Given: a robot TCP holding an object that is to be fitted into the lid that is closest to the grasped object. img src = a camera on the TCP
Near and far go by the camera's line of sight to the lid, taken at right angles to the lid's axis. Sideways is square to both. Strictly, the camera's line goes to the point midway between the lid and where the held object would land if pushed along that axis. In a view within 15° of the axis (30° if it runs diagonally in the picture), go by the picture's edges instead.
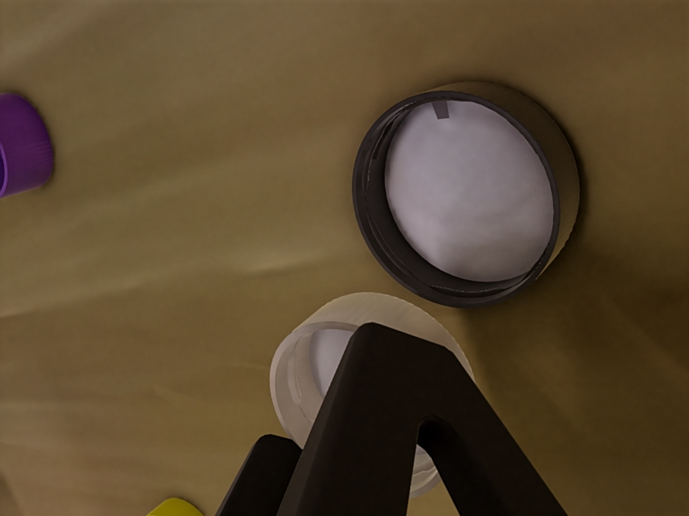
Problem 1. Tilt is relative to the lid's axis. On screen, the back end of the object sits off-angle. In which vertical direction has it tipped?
Down

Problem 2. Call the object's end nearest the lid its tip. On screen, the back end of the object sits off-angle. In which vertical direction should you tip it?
Up

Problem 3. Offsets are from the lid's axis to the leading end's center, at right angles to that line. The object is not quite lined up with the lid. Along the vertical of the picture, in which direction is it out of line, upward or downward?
Downward

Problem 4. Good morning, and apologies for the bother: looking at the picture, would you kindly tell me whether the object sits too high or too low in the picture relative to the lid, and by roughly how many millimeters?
Too low, by 17 mm
